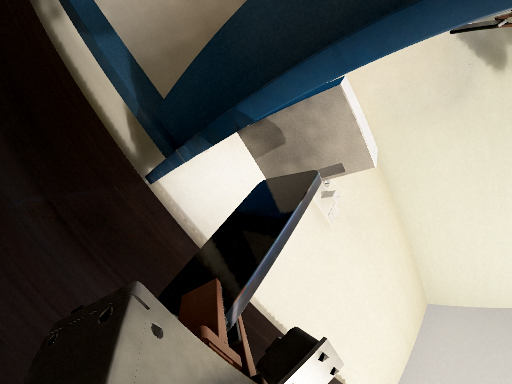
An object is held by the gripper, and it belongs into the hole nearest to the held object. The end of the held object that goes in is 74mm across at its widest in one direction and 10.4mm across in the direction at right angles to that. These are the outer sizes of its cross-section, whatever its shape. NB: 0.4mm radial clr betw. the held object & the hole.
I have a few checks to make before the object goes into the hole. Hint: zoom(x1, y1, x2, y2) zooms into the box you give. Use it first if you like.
zoom(190, 100, 400, 310)
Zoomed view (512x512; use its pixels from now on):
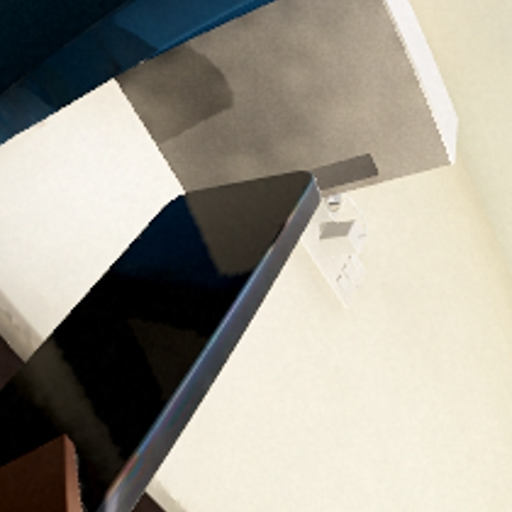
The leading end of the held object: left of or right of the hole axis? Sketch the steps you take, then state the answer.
Leading end at [246, 190], hole at [296, 185]
Gap along the axis ≈ 18.9 mm
Pushed straight in, it lands at [260, 167]
Its miss has a component of 40.9 px left
Scale that way ≈ 2.28 px/mm
Offset = 40.9 / 2.28 = 17.9 mm
So: left
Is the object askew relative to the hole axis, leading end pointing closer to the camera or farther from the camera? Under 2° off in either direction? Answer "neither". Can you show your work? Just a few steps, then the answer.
If it were straight, the object would be seen about 39° from end-on
It's seen about 42° from end-on
Its back end leans 42 - 39 = 3° farther from the camera, so its leading end points closer to the camera
So: closer
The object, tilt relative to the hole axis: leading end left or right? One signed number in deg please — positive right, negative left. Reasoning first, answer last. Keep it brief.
Leading end at [246, 190]
50 mm back along its center line: [190, 265]
If it were straight, that would be at [202, 267]
The difference has a component of 11.0 px left
At about 2.79 px/mm, that's 11.0 / 2.79 = 3.9 mm
Its back end leans asin(3.9 / 50) = 4° that way, so its leading end points right
So: 4
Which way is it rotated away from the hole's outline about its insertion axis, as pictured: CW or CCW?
CW
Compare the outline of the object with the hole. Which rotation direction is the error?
Clockwise
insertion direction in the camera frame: [0.42, -0.58, 0.70]
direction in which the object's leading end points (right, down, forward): [0.50, -0.57, 0.65]
